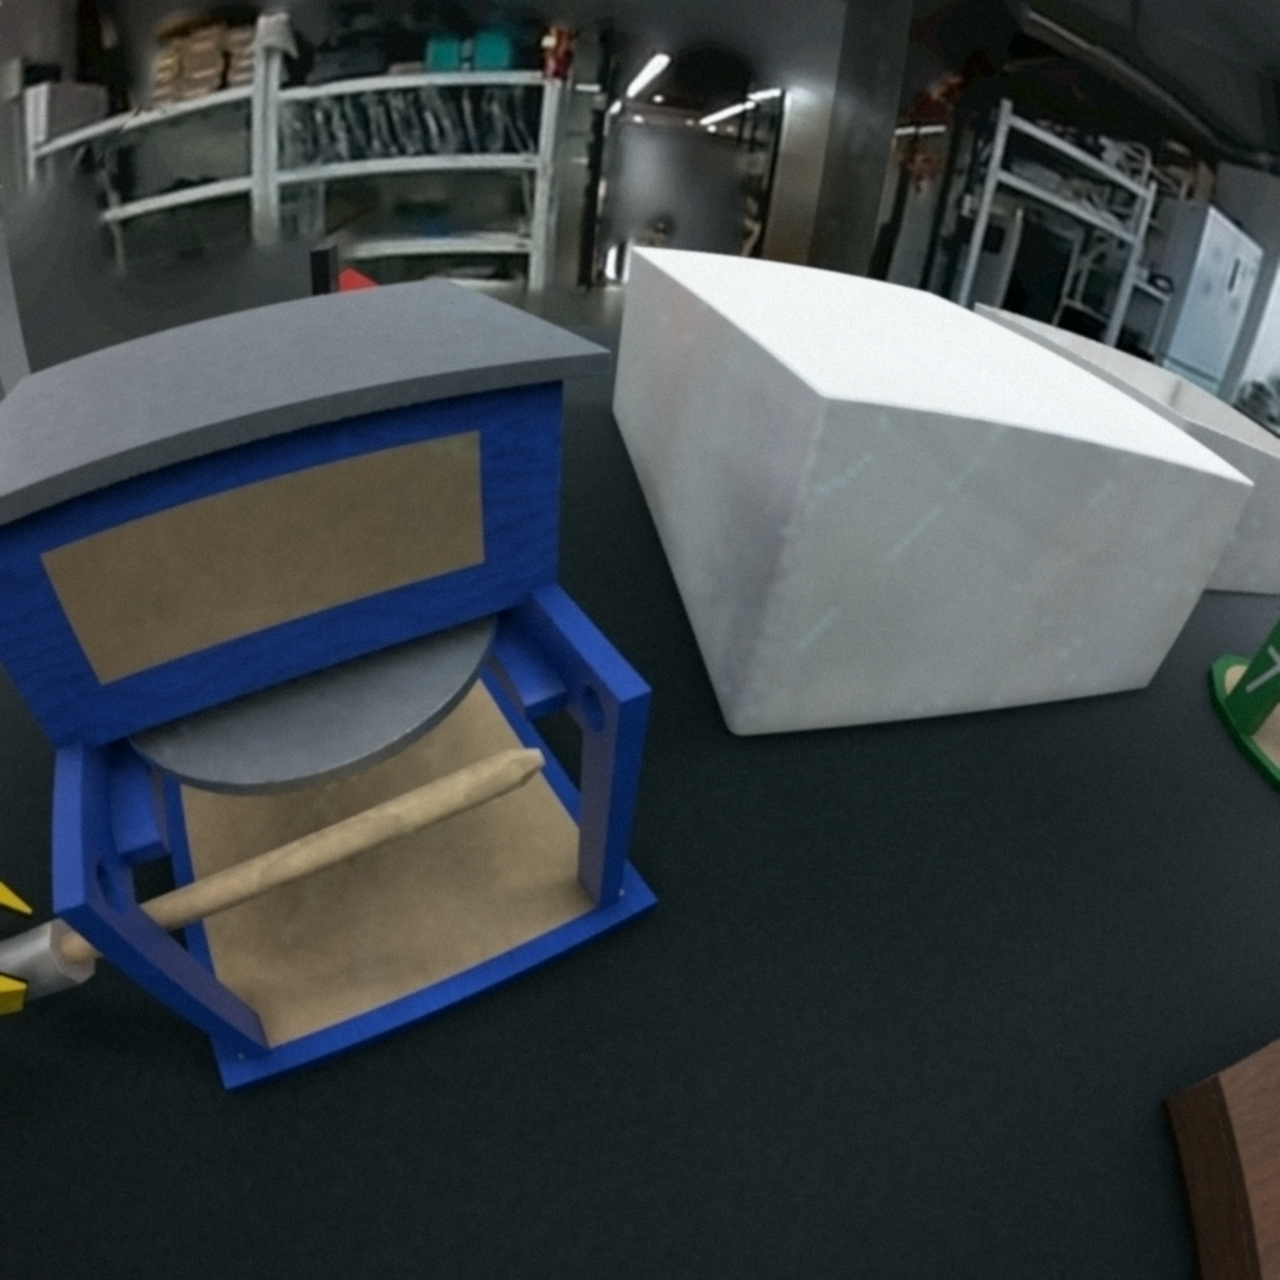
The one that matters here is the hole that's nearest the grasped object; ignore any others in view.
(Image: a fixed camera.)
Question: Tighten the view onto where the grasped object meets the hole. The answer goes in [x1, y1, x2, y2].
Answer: [390, 610, 670, 890]
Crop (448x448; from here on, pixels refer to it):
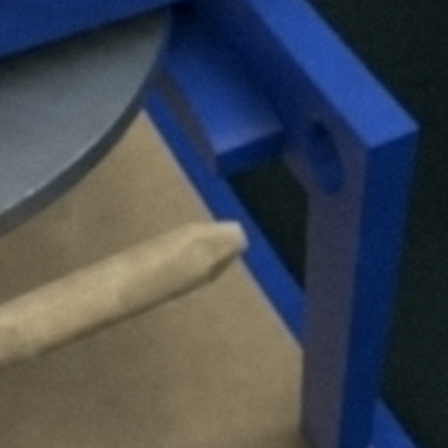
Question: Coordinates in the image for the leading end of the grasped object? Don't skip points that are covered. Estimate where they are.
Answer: (243, 233)
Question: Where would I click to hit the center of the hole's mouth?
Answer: (322, 155)
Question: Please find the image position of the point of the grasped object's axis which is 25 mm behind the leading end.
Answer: (72, 308)
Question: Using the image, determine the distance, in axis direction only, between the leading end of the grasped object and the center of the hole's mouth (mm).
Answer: 15.9 mm
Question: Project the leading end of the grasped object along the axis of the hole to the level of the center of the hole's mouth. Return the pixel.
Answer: (346, 190)
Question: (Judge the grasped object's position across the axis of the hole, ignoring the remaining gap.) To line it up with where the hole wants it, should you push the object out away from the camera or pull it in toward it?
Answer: Push out
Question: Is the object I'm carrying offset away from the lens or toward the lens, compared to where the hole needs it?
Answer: It's offset toward the lens.
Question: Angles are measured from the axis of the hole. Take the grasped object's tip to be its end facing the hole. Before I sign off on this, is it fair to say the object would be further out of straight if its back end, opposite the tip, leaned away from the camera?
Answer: Yes
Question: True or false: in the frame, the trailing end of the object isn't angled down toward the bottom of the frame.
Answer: False
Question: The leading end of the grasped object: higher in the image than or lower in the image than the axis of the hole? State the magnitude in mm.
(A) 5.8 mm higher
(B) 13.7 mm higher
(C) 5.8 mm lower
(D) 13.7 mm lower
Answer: C
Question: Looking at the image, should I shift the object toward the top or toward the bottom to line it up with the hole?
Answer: Shift it toward the top of the image.
